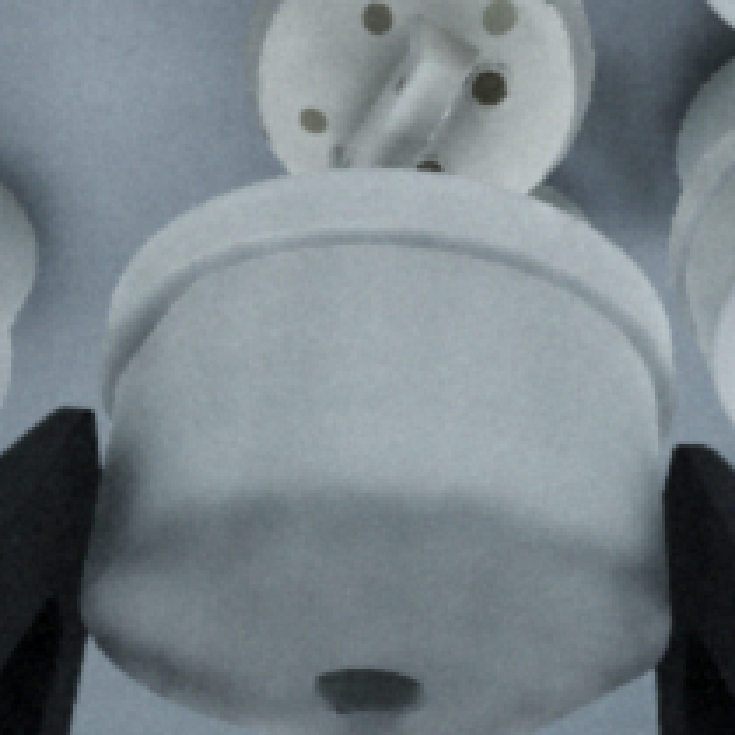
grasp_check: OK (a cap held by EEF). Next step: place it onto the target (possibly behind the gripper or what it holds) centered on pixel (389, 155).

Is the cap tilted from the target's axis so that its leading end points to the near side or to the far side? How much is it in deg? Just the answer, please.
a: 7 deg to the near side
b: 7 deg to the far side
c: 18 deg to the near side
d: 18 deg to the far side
c
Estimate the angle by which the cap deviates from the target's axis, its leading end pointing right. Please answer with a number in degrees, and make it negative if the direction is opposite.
-3
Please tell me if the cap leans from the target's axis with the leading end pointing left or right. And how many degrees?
Left, 3 deg
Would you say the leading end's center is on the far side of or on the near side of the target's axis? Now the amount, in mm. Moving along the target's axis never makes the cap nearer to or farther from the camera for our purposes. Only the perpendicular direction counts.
Near side, 2.1 mm
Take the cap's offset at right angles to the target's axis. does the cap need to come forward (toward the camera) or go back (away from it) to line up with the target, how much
back, 2.1 mm
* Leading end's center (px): [387, 359]
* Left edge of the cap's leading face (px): [110, 335]
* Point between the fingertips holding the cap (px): [380, 481]
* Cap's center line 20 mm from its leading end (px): [375, 559]
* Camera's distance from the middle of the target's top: 16.0 cm
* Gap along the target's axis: 45.3 mm
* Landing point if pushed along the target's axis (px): [411, 142]
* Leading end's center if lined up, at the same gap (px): [358, 375]
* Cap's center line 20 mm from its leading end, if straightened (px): [370, 508]
